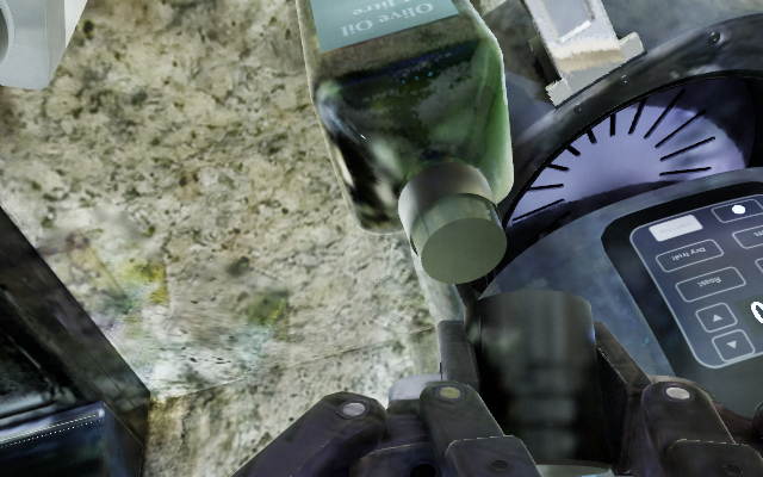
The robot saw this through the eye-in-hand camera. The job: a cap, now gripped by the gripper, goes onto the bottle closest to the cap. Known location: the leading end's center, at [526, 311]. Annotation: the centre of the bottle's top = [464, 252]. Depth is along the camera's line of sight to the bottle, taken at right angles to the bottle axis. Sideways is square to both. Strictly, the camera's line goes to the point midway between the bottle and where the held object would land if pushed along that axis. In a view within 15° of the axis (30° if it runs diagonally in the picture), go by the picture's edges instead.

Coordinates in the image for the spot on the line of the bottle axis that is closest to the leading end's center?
[503, 352]

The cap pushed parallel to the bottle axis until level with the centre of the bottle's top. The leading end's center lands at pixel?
[480, 213]

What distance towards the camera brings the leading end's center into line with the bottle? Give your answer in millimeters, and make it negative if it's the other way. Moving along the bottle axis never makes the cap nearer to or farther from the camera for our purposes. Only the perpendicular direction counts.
-12.4

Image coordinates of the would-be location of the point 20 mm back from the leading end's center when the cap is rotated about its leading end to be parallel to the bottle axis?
[555, 377]

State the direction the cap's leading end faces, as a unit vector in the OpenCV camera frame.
[0.02, -0.90, 0.43]

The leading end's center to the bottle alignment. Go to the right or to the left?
Left

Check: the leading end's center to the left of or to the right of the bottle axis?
Right

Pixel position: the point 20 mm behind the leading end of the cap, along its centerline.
[533, 393]

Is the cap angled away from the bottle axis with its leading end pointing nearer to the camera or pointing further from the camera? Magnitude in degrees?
Nearer, 19 deg

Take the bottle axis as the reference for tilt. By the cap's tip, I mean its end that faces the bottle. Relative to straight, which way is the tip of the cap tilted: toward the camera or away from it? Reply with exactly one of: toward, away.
toward
